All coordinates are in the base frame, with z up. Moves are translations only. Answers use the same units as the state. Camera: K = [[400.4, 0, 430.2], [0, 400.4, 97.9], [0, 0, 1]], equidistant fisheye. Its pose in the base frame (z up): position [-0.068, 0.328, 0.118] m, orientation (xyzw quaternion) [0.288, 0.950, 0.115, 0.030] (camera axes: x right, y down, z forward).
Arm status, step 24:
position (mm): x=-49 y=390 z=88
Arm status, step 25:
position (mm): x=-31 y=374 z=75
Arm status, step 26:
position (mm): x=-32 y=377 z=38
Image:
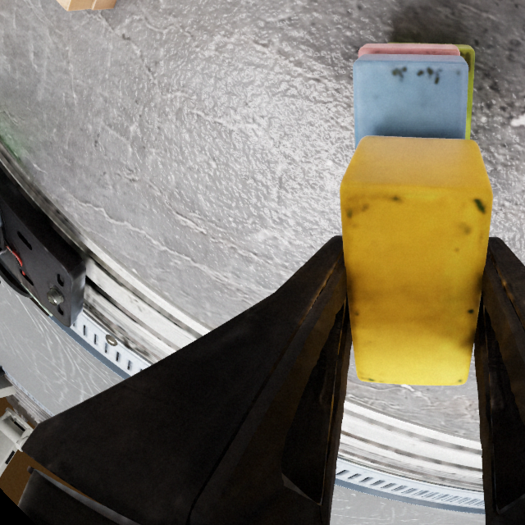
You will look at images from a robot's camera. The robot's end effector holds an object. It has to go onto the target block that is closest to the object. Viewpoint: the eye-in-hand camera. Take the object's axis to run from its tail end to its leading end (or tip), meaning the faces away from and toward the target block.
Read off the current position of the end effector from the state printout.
x=-32 y=377 z=38
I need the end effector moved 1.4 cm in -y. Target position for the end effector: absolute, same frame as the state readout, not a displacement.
x=-32 y=363 z=38
